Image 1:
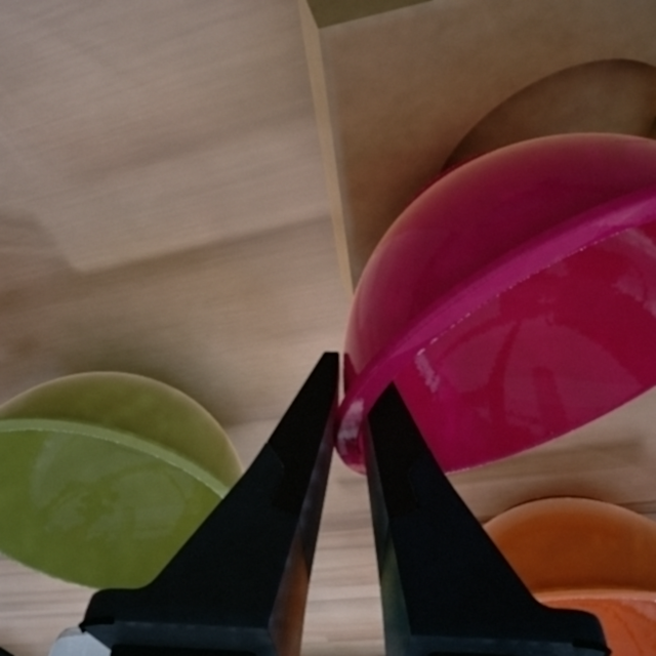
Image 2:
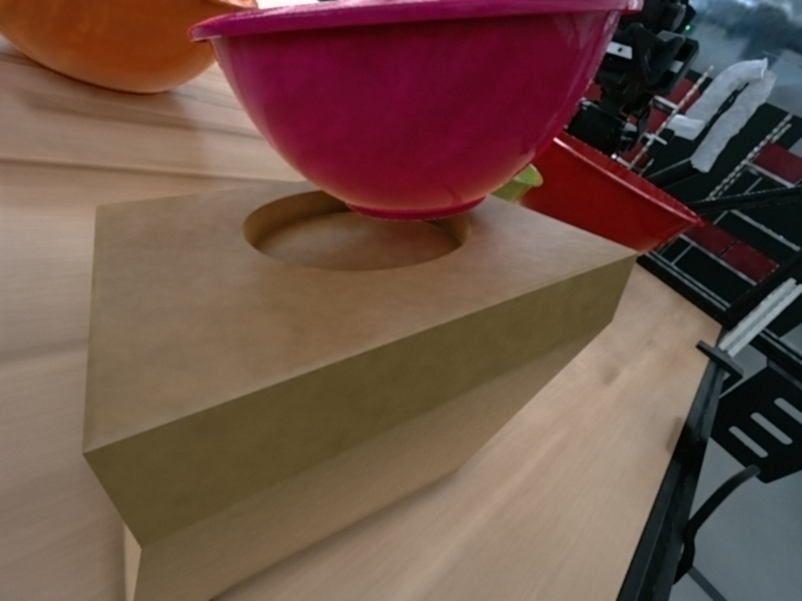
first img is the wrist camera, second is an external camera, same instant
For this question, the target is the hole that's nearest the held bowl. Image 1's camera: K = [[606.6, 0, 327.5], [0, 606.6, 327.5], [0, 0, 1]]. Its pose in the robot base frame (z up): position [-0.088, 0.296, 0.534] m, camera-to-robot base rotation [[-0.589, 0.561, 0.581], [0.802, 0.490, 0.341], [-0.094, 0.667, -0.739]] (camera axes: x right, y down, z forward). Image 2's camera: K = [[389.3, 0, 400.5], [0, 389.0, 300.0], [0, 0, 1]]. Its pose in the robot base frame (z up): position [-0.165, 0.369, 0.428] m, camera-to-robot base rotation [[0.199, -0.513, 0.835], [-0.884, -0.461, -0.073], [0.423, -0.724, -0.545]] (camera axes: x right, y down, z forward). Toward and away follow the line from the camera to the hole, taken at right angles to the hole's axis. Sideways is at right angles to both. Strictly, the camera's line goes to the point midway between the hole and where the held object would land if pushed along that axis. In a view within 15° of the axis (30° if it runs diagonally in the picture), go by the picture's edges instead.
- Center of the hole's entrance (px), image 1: (551, 177)
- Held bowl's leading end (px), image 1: (471, 220)
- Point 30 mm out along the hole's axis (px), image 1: (601, 256)
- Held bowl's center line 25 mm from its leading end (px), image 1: (513, 286)
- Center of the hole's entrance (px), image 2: (359, 219)
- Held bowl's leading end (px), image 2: (415, 193)
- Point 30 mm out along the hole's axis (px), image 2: (357, 118)
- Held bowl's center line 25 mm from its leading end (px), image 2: (412, 117)
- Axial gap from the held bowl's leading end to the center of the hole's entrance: 4.0 mm
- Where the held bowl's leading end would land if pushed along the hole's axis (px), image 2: (414, 204)
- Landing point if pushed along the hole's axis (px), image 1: (466, 210)
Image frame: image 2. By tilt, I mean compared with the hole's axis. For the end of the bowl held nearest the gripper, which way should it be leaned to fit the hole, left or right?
right
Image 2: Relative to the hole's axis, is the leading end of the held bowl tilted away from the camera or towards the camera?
Away
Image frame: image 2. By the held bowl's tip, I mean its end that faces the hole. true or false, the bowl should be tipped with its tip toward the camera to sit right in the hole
true
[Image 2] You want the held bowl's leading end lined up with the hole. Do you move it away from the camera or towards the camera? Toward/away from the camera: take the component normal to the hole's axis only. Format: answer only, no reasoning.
Towards
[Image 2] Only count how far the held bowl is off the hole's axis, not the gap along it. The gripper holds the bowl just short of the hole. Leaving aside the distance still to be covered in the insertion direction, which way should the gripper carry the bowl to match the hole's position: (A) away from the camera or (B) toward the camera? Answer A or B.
B
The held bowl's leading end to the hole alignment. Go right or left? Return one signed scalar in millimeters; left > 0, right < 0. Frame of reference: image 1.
-24.0
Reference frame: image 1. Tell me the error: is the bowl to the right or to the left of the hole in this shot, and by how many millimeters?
To the left, 24.0 millimeters
